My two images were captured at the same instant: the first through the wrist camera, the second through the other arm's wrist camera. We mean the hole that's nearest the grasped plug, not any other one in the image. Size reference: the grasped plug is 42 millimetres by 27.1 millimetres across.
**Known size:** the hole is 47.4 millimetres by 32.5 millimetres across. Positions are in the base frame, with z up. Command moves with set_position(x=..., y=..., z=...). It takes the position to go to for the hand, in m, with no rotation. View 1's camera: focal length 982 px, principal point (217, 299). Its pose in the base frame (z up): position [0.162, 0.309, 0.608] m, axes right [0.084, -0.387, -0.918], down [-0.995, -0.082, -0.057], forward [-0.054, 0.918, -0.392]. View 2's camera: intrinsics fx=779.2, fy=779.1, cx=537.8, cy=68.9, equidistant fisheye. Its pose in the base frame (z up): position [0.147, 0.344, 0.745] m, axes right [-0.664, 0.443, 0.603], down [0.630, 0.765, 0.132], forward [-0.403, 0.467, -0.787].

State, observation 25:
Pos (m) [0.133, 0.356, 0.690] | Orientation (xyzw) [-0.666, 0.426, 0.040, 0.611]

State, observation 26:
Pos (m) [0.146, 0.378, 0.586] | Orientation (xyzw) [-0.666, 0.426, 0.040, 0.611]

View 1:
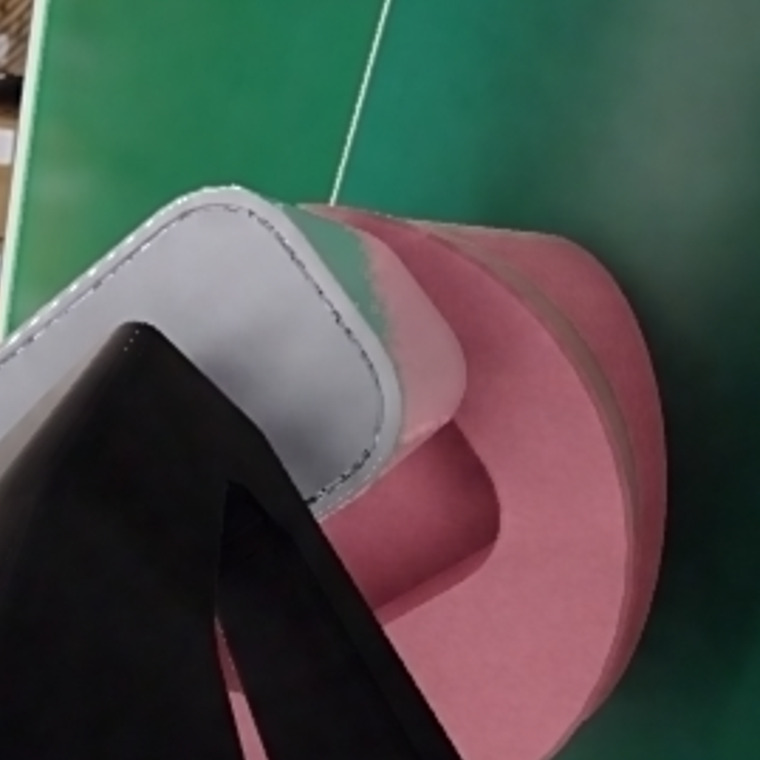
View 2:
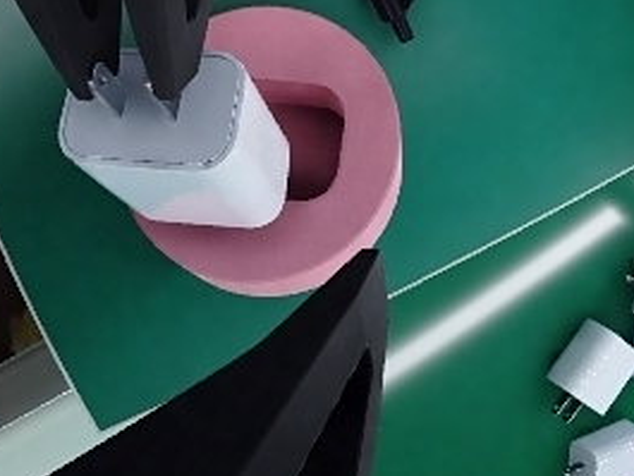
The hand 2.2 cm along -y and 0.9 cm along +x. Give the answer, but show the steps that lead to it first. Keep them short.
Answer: Now at [0.146, 0.378, 0.586]
Move by [0.009, -0.022, 0.000]
x: 0.146 + 0.009 = 0.155
y: 0.378 - 0.022 = 0.356
z: 0.586 + 0.000 = 0.586
=> set_position(x=0.155, y=0.356, z=0.586)

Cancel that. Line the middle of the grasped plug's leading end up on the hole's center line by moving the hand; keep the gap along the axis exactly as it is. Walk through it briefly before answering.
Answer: Now at [0.146, 0.378, 0.586]
Move by [-0.015, -0.001, -0.001]
x: 0.146 - 0.015 = 0.131
y: 0.378 - 0.001 = 0.377
z: 0.586 - 0.001 = 0.585
=> set_position(x=0.131, y=0.377, z=0.585)
